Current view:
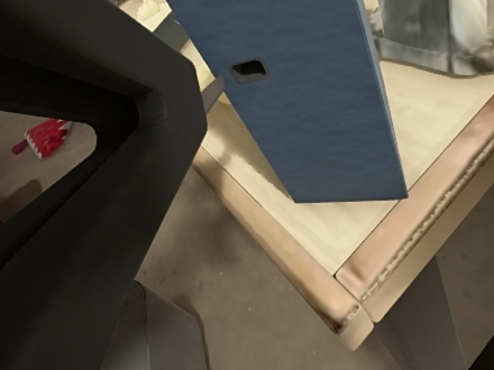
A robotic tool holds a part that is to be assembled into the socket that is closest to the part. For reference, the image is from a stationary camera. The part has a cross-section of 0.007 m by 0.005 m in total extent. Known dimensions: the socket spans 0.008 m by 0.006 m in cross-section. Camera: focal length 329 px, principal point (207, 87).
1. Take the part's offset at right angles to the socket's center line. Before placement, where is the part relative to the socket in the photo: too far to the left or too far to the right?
It's too far to the left.
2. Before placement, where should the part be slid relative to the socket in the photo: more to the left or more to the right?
It should be slid more to the right.
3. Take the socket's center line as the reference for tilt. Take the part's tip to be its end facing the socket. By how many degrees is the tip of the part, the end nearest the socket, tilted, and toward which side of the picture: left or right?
10.3° to the right
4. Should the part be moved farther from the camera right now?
No
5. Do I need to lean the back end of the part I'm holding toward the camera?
No.
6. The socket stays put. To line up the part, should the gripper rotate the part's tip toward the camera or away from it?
Rotate the tip 7.9° toward the camera.
